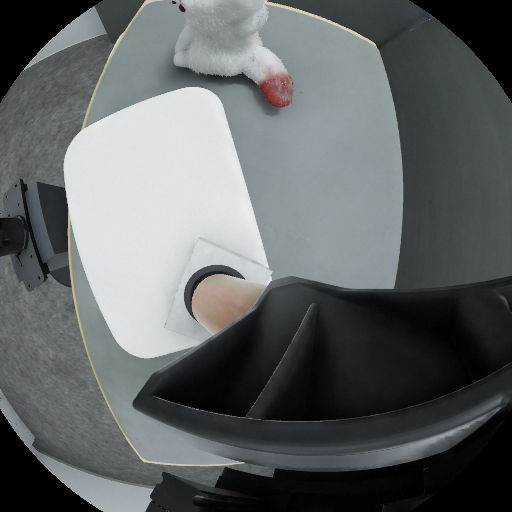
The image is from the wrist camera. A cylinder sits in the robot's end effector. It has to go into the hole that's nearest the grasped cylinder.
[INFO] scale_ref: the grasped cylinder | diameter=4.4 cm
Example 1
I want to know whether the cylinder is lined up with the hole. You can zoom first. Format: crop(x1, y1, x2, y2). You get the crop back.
crop(150, 230, 270, 350)
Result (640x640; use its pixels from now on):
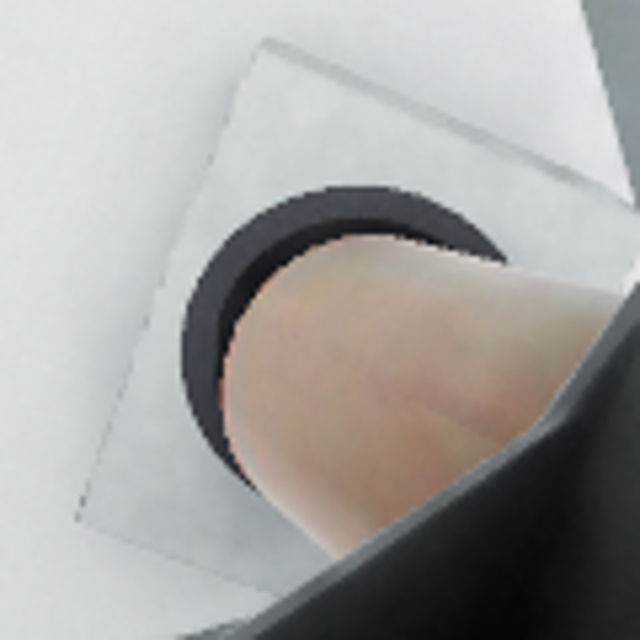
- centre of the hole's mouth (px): [359, 362]
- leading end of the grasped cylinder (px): [365, 384]
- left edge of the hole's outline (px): [213, 378]
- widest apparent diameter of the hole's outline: 293 px
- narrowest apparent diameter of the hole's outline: 275 px
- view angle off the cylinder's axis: 29°
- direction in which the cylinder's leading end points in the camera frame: [-0.58, -0.04, 0.81]
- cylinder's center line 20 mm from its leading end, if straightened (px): [372, 440]
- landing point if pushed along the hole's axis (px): [361, 359]
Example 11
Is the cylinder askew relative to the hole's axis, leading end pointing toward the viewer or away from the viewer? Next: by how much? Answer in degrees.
4° away
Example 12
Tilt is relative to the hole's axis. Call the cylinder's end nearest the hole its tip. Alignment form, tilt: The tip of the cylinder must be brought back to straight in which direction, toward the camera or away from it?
The tip must be brought back 4° toward the camera.
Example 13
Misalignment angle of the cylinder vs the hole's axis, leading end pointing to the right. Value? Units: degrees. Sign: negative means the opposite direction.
-23
